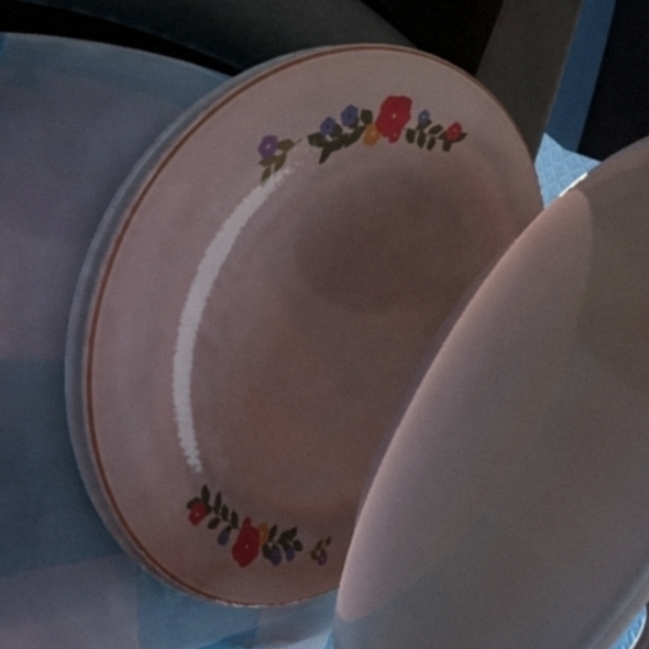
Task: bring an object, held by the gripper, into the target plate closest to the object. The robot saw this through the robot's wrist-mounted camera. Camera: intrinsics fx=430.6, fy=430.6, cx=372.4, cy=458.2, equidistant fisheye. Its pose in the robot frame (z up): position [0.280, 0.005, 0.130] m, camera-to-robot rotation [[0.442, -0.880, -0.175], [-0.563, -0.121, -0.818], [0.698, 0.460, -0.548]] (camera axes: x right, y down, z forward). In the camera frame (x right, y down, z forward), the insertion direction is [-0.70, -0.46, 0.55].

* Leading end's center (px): [485, 411]
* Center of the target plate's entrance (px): [401, 373]
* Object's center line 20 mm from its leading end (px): [552, 452]
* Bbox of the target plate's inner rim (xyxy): [112, 77, 534, 598]
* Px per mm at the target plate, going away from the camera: 2.0
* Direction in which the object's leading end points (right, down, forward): [-0.75, -0.52, 0.40]
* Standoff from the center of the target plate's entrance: 28.1 mm
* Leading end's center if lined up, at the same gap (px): [482, 413]
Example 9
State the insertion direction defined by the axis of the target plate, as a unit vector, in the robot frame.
[0.00, 0.00, -1.00]
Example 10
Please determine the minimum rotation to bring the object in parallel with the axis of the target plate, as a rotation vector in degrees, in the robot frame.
[-9, 3, 0]
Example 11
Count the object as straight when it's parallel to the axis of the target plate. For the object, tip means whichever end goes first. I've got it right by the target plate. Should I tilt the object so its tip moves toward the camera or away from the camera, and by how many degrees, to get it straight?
Tip away from the camera, 9°
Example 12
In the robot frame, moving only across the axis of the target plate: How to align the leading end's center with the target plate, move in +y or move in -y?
+y
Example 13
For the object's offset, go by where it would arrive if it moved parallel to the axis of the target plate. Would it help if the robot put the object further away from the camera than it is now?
No
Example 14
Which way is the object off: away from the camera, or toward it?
away
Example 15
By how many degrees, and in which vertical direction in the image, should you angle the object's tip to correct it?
4° down
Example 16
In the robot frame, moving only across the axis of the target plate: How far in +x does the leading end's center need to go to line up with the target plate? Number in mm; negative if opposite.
-0.8
